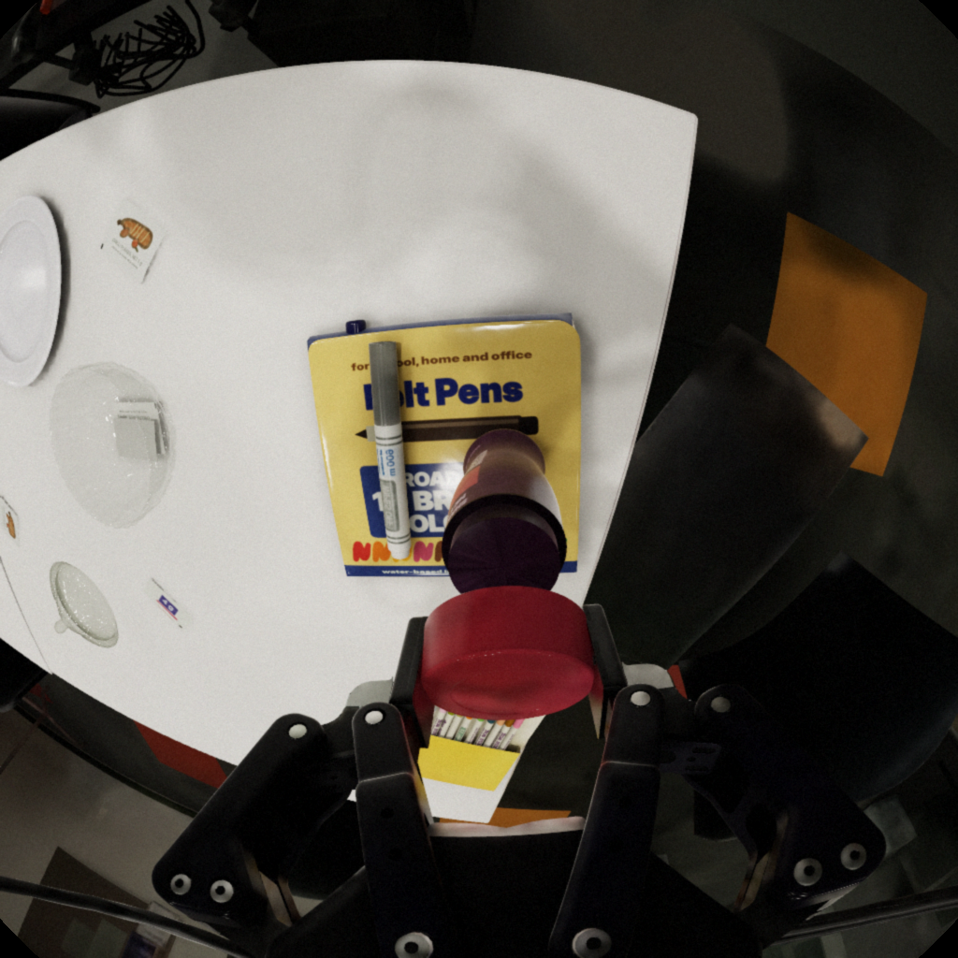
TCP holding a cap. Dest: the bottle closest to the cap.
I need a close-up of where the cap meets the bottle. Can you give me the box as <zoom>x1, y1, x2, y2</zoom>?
<zoom>400, 460, 690, 750</zoom>
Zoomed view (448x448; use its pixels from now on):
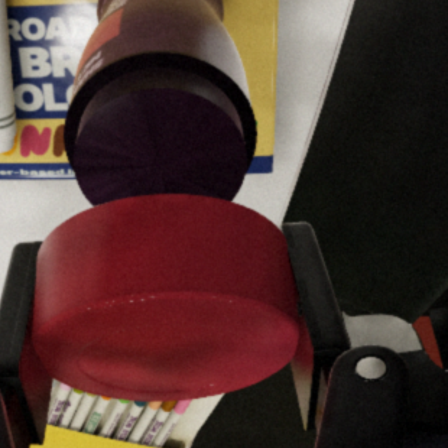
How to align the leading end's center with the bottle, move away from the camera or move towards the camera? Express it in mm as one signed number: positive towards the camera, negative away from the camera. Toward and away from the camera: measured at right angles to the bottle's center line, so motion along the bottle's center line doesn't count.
0.2
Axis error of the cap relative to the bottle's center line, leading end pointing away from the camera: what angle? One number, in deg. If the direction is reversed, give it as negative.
-18
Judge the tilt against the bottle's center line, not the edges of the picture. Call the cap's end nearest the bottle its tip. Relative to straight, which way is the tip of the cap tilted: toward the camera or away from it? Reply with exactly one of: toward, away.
toward
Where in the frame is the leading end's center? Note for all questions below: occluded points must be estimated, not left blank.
(163, 267)
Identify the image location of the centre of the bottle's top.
(160, 165)
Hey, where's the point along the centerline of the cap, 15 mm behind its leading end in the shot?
(165, 334)
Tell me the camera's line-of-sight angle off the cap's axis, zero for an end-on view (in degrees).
59
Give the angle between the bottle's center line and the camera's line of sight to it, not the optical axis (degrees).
33
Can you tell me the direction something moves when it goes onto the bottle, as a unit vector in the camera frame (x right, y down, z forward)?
[0.05, -0.37, 0.93]
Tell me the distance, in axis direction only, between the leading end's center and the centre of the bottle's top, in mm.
36.6
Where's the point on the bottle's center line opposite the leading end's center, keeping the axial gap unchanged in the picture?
(159, 266)
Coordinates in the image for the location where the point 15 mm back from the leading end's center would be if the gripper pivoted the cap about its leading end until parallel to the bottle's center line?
(163, 321)
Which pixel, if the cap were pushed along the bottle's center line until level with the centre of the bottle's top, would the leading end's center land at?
(163, 166)
